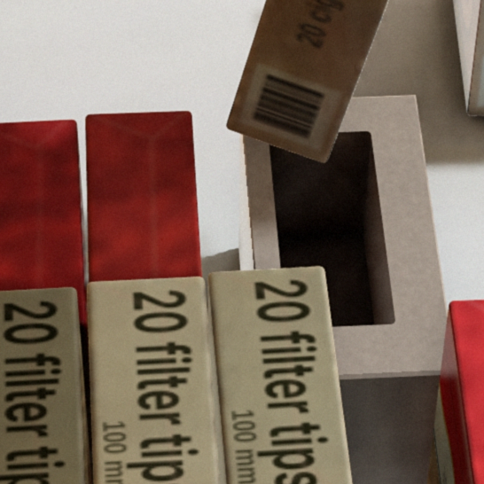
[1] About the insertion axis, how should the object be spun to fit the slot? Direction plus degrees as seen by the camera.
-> CCW 18°
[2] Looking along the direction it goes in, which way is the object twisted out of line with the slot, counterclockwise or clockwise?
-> It's twisted 18° clockwise out of line.
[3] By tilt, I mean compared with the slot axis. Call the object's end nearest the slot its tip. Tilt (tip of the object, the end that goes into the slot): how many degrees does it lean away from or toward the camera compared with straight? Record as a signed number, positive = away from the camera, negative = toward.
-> 2°
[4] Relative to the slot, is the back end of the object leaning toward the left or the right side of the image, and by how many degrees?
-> Toward the right side, 12 degrees
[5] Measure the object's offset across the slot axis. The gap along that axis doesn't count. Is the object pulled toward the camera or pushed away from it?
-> pushed
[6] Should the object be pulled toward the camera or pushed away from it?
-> pulled
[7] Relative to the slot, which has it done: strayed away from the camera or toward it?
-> away
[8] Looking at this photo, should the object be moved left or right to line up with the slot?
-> It should be moved right.
